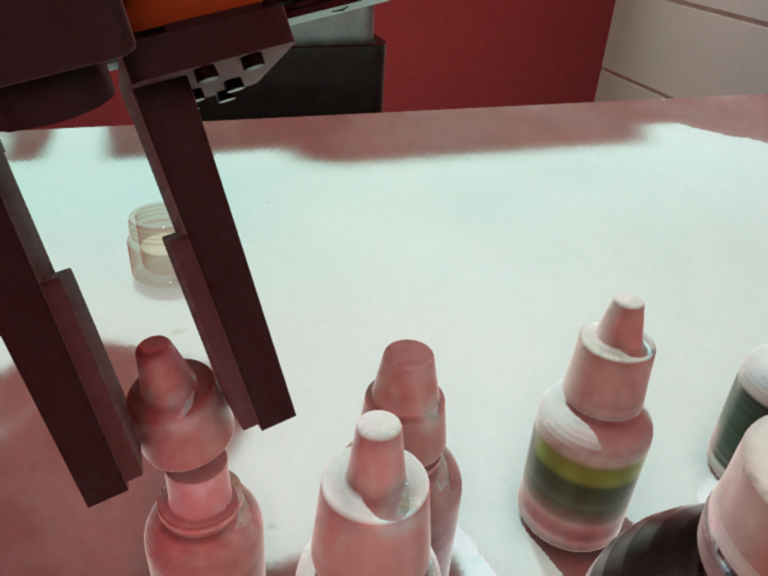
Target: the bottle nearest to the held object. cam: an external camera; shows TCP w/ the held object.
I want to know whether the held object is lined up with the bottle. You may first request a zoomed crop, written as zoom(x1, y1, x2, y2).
zoom(70, 260, 310, 500)
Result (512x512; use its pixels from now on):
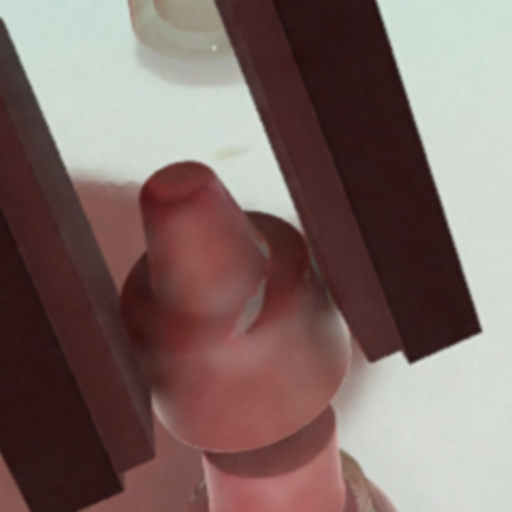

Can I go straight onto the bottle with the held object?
Not yet. Swing the held object's back end 10 deg right and 5 deg farther from the camera, pivoting on its lower end. Shift the held object 0.6 mm right and 2.2 mm closer to the camera. Then guide it straight on.
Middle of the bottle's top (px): (268, 427)
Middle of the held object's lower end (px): (254, 372)
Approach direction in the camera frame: [-0.05, 0.85, 0.52]
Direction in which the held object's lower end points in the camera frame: [0.08, 0.77, 0.64]
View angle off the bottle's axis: 45 deg
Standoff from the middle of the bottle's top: 5.5 mm
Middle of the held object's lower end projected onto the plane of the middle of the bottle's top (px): (260, 413)
